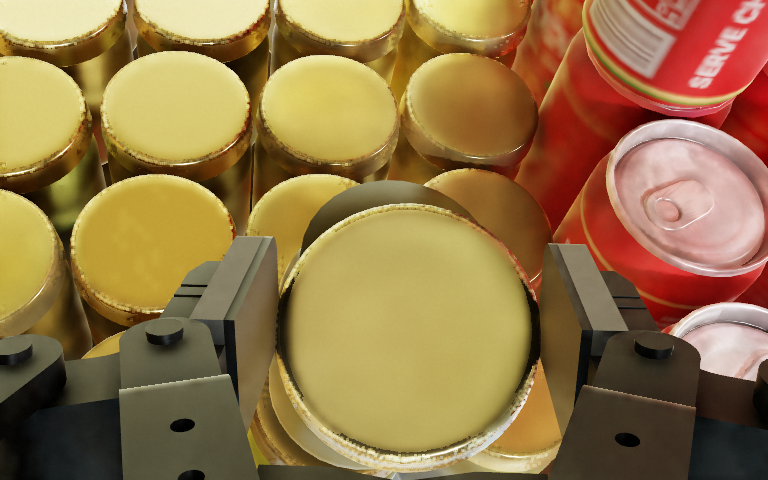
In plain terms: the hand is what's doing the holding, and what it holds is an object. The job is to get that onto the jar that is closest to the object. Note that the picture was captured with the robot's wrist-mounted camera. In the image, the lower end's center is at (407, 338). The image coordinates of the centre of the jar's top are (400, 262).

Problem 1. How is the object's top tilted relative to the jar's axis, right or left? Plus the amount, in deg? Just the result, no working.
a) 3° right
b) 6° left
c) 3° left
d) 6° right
b

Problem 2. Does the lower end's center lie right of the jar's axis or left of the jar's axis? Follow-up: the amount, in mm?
Right, 6.8 mm

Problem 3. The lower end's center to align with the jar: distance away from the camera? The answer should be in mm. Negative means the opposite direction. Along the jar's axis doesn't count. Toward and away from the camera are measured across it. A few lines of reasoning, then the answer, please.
Lower end at (407, 338), jar at (400, 262)
Gap along the axis ≈ 7.0 mm
Pushed straight on, it lands at (401, 352)
Its miss has a component of 83.3 px closer to the camera
Scale that way ≈ 4.21 px/mm
Offset = 83.3 / 4.21 = 19.8 mm
Answer: +19.8

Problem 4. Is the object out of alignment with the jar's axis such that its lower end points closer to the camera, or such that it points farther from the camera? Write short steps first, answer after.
Lower end at (407, 338)
10 mm back along its center line: (407, 325)
If it were straight, that would be at (416, 316)
The difference has a component of 11.7 px closer to the camera
At about 4.78 px/mm, that's 11.7 / 4.78 = 2.4 mm
Its top leans asin(2.4 / 10) = 14° that way, so its lower end points farther from the camera
Answer: Farther

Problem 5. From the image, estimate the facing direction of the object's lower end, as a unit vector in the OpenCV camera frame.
[0.02, 0.34, 0.94]
